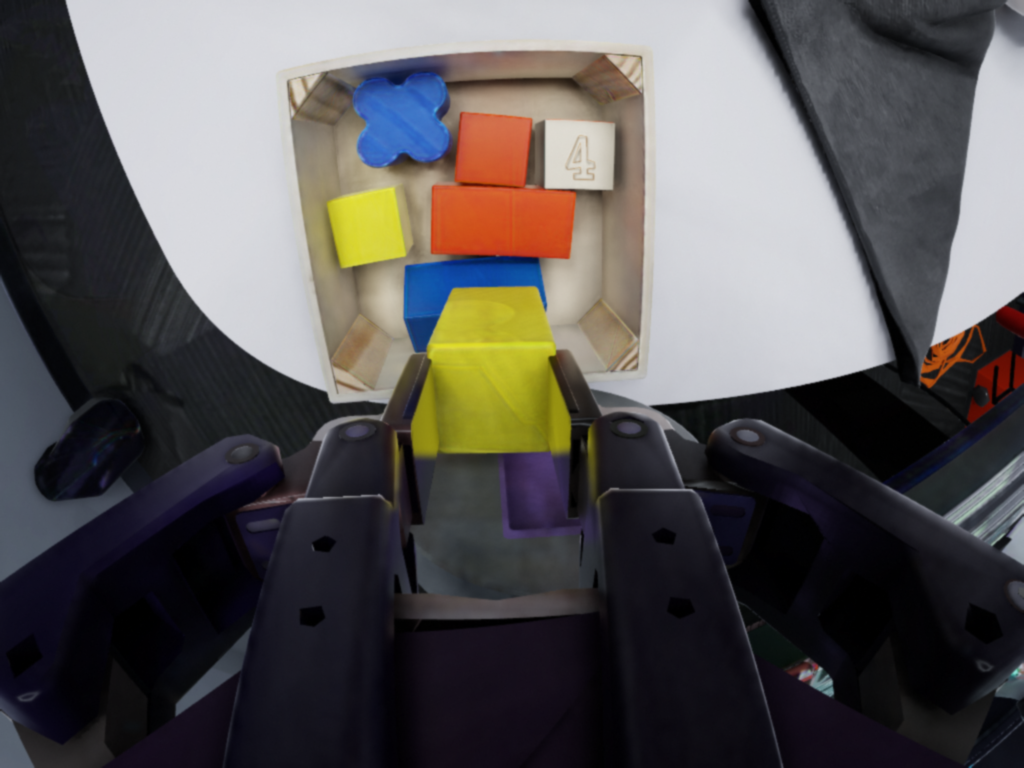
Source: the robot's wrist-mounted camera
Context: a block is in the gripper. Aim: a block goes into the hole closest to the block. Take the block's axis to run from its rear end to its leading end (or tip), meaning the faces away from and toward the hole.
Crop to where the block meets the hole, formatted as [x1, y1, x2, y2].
[330, 210, 740, 620]
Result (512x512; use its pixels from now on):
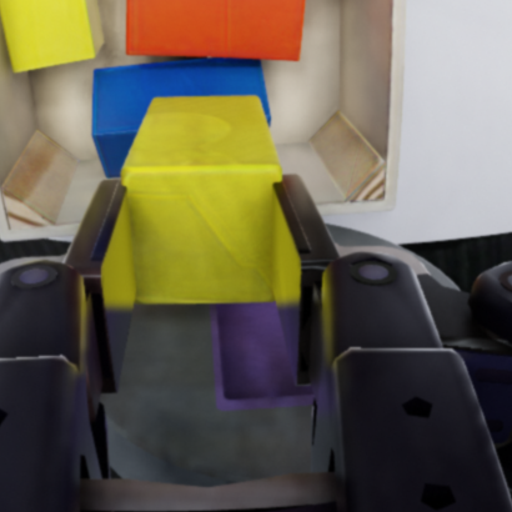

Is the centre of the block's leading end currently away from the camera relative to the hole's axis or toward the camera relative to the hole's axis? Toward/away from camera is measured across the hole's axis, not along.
toward

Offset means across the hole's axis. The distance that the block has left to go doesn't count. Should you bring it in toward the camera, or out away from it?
Out away from it

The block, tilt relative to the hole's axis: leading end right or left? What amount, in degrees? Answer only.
0°

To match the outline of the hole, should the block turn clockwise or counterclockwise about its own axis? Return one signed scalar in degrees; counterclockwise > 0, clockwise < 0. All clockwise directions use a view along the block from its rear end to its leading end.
3

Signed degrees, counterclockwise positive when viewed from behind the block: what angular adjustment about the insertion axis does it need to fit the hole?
+3

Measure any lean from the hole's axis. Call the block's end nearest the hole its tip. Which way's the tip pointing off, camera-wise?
Toward the camera.

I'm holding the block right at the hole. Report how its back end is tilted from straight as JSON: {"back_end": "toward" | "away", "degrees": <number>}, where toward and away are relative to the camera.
{"back_end": "away", "degrees": 3}

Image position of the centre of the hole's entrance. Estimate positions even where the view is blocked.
(279, 314)

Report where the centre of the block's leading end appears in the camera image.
(206, 240)

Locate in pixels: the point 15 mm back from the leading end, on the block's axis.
(205, 182)

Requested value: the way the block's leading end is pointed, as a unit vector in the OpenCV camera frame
[0.01, 0.91, 0.41]

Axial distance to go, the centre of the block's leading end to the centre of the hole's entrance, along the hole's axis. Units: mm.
25.8 mm

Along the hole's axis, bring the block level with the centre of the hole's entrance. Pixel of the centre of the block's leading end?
(208, 325)

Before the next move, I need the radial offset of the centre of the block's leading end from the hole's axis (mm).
19.4
